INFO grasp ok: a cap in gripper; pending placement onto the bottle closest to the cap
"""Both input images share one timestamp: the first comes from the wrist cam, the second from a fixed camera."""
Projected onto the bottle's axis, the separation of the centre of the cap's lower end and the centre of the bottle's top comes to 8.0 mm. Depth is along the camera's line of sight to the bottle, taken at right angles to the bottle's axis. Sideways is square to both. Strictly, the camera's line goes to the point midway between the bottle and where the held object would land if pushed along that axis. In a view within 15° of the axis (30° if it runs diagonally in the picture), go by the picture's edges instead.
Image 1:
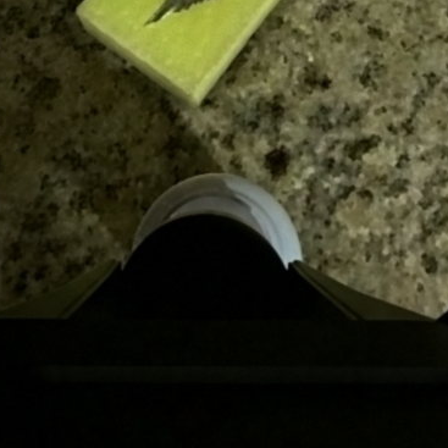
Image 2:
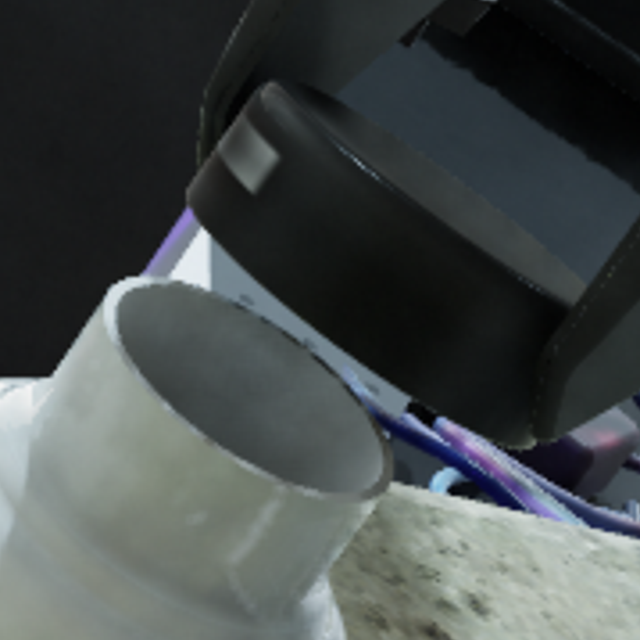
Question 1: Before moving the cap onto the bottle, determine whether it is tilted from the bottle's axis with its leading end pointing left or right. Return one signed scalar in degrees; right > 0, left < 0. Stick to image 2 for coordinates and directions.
-1
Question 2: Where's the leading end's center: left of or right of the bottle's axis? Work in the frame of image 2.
Right
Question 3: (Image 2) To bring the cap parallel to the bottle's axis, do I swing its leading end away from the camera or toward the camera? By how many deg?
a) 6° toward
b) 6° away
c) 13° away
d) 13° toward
c
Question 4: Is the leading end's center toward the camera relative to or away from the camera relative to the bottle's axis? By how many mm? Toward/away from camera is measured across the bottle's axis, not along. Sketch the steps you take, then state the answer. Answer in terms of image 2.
Leading end at (357, 320), bottle at (250, 386)
Gap along the axis ≈ 8.0 mm
Pushed straight on, it lands at (311, 384)
Its miss has a component of 37.6 px away from the camera
Scale that way ≈ 4.25 px/mm
Offset = 37.6 / 4.25 = 8.8 mm
Answer: Away, 8.8 mm
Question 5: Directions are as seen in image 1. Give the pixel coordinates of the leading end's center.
(204, 297)
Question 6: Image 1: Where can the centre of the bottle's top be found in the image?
(211, 255)
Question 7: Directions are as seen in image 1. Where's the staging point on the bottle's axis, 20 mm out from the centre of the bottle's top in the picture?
(207, 249)
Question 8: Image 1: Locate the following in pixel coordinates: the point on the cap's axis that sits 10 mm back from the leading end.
(204, 307)
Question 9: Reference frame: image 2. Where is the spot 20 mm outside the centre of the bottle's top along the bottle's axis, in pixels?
(367, 219)
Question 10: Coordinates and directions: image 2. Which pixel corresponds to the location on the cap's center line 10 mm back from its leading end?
(420, 234)
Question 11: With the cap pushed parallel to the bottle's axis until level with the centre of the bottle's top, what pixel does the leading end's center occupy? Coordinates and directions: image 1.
(206, 297)
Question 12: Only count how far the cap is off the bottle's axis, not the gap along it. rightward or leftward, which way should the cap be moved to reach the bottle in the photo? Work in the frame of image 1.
rightward
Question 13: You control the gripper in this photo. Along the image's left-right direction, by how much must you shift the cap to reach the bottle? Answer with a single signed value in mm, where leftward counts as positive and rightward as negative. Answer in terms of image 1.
-1.2 mm
